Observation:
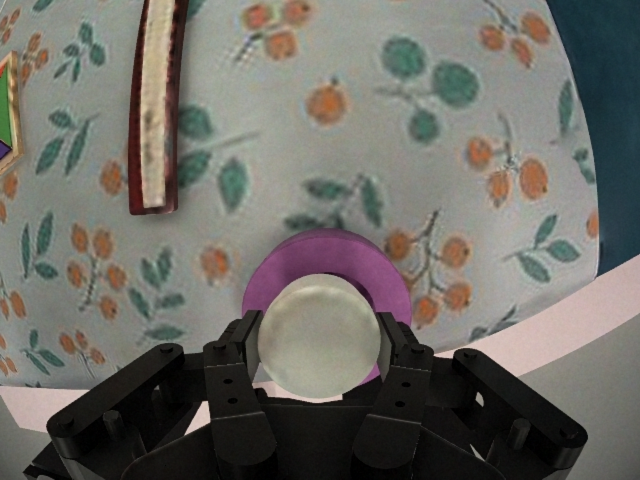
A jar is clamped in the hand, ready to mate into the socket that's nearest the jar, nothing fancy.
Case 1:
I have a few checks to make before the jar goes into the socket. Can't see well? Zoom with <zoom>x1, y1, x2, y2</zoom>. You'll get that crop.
<zoom>170, 210, 390, 430</zoom>
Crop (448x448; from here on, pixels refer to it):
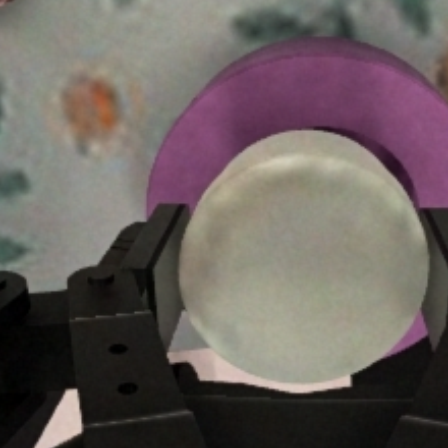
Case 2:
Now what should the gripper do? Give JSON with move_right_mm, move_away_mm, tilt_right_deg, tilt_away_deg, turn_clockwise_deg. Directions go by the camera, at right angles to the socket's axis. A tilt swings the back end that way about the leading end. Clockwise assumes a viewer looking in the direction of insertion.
{"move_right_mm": 4.1, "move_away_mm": 8.5, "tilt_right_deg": 0, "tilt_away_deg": 1, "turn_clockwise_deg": 0}
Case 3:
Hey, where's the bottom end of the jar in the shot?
(303, 227)
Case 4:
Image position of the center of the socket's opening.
(318, 228)
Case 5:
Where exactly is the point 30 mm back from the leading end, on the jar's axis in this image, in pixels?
(300, 282)
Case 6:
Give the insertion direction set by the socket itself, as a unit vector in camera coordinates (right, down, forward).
[0.03, -0.17, 0.99]
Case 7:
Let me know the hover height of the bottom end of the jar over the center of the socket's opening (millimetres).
19.1 mm
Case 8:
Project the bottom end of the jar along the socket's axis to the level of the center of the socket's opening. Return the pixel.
(305, 200)
